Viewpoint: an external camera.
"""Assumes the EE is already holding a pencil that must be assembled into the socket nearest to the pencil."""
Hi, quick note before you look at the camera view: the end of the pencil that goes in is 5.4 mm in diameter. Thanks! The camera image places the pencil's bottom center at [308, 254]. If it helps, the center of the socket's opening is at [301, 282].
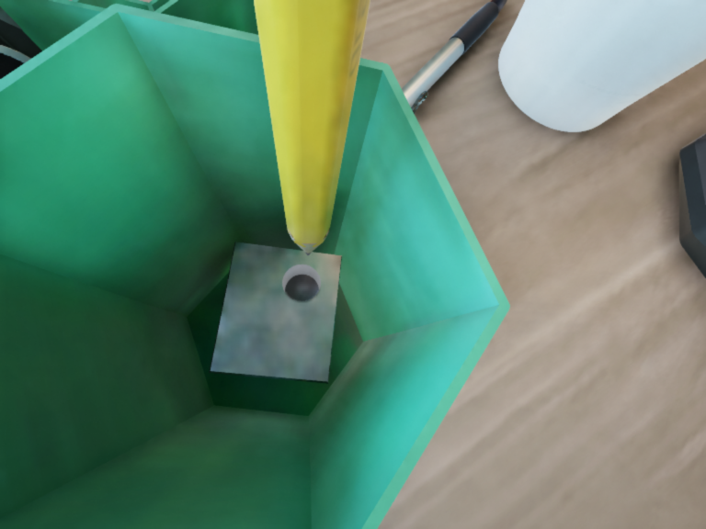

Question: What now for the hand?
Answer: Shift the pencil 3.8 mm toward the bottom of the picture. Then push it straight in.
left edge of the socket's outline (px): [282, 282]
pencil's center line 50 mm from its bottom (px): [311, 71]
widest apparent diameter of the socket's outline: 39 px
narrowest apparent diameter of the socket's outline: 37 px
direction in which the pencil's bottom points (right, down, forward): [-0.13, 0.27, 0.95]
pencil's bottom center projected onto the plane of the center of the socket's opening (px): [307, 268]
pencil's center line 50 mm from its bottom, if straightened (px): [313, 79]
